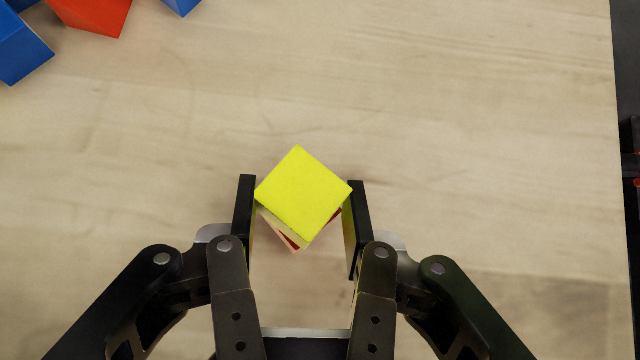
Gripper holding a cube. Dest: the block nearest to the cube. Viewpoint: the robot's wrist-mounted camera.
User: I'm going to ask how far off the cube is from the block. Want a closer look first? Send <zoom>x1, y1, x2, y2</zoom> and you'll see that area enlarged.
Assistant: <zoom>230, 140, 400, 310</zoom>
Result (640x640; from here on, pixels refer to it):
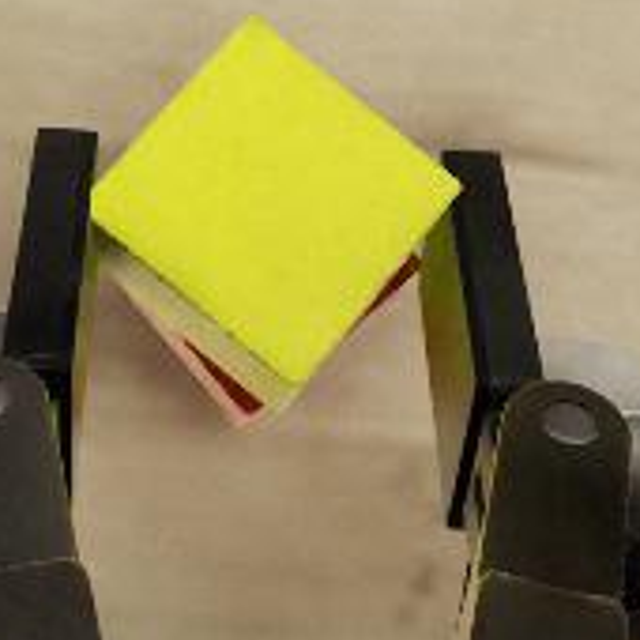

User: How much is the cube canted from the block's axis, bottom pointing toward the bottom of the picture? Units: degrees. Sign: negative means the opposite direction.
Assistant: 2

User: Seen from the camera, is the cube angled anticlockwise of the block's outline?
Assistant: Yes

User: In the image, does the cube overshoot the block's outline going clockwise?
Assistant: No.

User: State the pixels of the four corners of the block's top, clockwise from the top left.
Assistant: (90, 231), (272, 85), (428, 264), (248, 419)

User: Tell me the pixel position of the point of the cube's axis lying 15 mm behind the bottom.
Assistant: (265, 223)

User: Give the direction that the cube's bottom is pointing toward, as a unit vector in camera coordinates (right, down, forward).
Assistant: [-0.10, 0.26, 0.96]

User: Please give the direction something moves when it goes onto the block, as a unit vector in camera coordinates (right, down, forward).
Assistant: [-0.10, 0.21, 0.97]

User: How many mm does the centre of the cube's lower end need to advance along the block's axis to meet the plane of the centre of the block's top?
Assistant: Hard to tell when looking along the axis: roughly 0 to 5 mm. A look from the side would help.

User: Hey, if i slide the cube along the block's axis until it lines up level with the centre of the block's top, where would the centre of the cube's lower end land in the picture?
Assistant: (257, 250)

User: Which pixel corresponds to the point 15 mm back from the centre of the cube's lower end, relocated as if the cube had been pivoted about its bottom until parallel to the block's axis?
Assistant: (264, 228)
